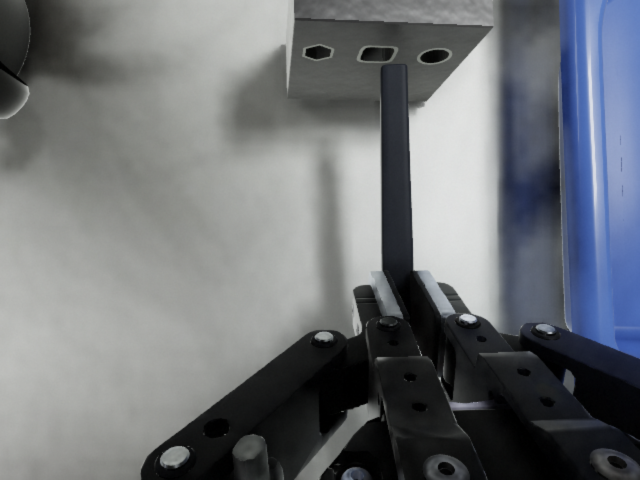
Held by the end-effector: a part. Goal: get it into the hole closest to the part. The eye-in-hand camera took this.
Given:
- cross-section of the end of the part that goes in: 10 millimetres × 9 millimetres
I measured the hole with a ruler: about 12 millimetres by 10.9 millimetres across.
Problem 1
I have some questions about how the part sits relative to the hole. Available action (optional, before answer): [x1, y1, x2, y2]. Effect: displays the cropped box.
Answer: [330, 0, 480, 150]
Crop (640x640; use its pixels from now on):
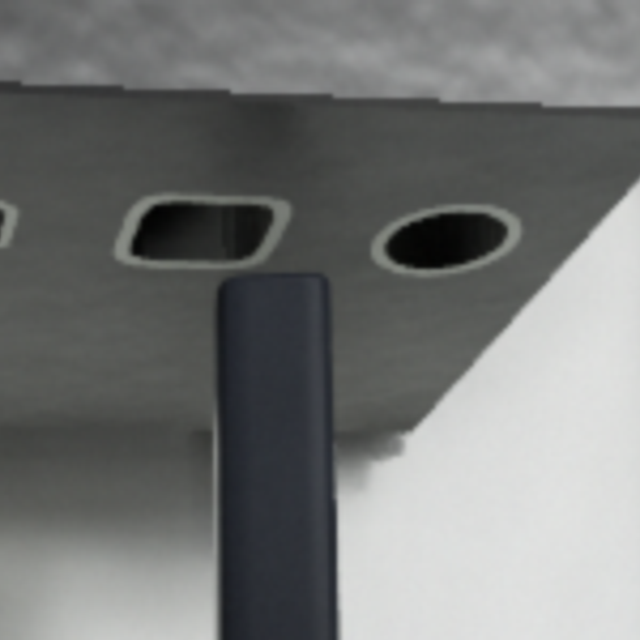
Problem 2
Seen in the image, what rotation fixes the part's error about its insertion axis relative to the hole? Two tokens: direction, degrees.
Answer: clockwise 9
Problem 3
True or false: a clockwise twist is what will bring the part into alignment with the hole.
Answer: True
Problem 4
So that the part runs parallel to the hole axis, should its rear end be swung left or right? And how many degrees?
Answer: 1° right
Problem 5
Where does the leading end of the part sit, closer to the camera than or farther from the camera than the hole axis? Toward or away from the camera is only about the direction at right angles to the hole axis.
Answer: Closer
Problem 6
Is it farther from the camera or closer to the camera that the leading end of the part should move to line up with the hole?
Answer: Farther
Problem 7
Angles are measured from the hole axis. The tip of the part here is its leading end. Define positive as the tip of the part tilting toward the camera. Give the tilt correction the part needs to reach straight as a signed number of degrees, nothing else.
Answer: -5
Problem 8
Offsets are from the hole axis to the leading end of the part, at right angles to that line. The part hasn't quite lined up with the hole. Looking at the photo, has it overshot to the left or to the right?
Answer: It has overshot to the right.
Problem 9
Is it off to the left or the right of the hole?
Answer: right
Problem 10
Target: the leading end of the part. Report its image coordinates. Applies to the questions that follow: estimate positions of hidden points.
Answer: [270, 289]
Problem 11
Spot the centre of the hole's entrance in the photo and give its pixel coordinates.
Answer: [201, 233]
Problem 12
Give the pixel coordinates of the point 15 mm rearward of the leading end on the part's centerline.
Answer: [274, 461]
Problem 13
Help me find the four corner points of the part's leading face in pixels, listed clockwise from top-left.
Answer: [217, 272], [334, 267], [320, 304], [209, 309]
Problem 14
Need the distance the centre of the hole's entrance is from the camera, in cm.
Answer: 18.7 cm
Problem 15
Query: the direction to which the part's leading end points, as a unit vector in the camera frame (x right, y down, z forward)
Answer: [-0.02, -1.00, -0.01]
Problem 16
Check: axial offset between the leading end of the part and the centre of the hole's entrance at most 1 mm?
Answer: No
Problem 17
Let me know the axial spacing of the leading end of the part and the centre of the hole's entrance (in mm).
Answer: 7.6
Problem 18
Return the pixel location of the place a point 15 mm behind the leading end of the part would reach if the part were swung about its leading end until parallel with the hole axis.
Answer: [276, 457]
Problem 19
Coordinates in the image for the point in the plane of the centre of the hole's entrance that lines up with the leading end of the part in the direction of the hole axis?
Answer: [267, 204]
